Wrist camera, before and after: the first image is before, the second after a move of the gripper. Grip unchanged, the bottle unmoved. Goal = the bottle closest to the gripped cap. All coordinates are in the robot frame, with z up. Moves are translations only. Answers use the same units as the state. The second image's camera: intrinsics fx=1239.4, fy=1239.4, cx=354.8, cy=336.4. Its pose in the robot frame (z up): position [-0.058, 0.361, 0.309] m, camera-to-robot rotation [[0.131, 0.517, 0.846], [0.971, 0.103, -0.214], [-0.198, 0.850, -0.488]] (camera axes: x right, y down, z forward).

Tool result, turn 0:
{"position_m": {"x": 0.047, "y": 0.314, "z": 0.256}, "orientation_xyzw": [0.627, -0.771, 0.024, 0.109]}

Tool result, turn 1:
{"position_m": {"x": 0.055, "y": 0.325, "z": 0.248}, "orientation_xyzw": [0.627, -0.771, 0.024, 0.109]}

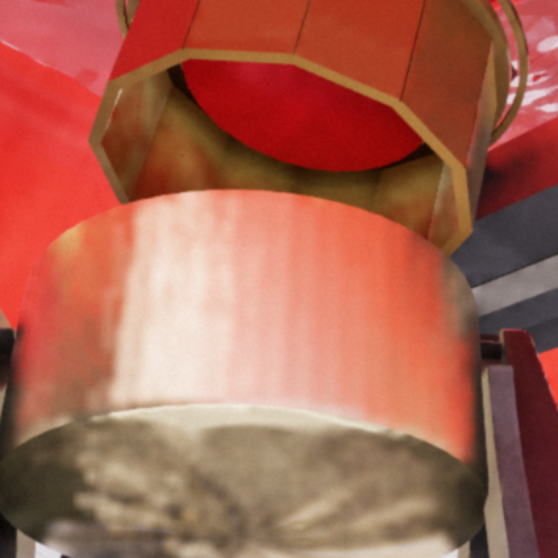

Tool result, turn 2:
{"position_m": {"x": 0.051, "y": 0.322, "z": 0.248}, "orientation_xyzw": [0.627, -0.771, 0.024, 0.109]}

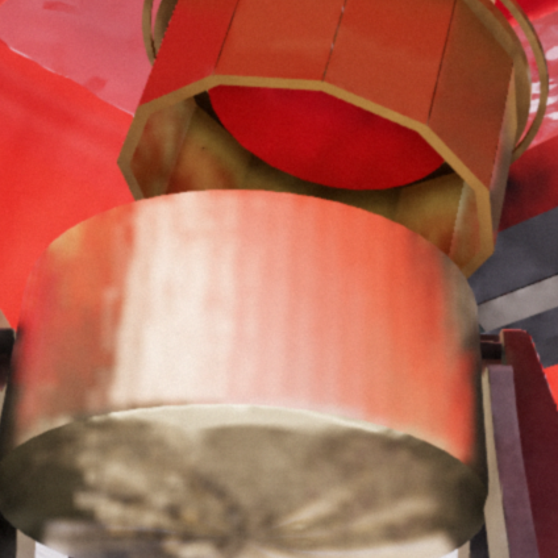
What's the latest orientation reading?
[0.627, -0.771, 0.024, 0.109]
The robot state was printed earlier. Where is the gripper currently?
{"x": 0.051, "y": 0.322, "z": 0.248}
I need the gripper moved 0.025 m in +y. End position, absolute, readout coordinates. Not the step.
{"x": 0.051, "y": 0.347, "z": 0.248}
